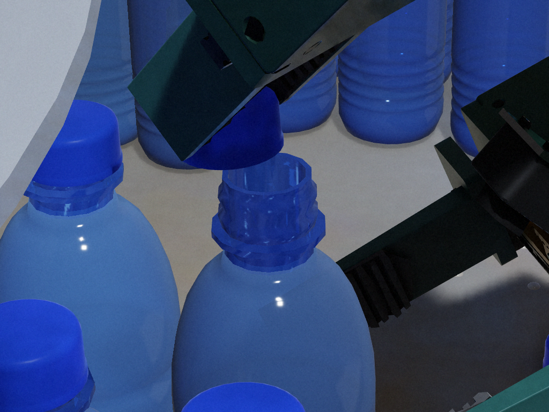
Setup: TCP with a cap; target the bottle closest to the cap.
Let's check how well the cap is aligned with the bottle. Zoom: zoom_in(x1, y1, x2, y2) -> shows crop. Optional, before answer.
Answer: zoom_in(120, 40, 420, 340)
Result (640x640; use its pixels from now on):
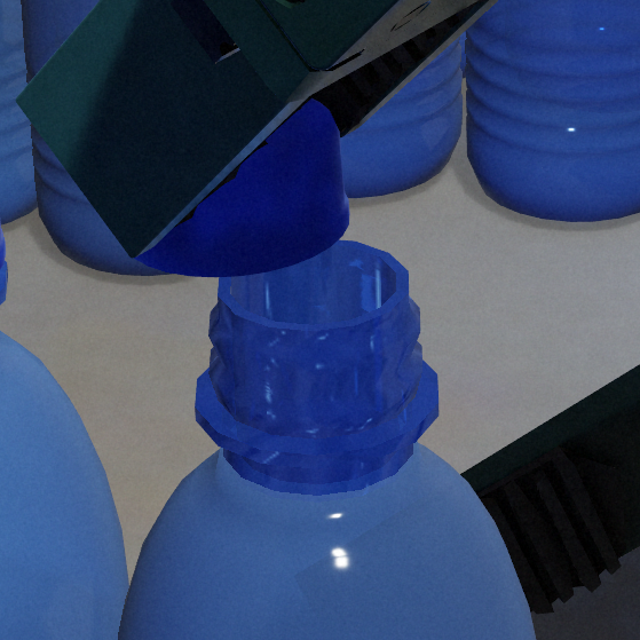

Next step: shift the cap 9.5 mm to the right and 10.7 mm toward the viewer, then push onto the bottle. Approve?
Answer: No. Tilt the cap's upper end 3° to the right and 2° toward the viewer, pivoting on its lower end. Then make that move, and guide it straight on.

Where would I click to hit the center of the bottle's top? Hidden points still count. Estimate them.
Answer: (313, 283)

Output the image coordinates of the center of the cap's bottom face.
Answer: (235, 225)

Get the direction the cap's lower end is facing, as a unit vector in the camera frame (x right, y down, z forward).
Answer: [0.08, 0.88, 0.46]

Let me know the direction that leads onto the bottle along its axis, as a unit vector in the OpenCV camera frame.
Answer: [0.03, 0.87, 0.50]

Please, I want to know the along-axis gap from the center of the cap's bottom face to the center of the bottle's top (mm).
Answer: 2.8 mm

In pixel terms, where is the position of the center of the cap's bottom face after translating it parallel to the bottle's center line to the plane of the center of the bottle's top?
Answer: (236, 245)
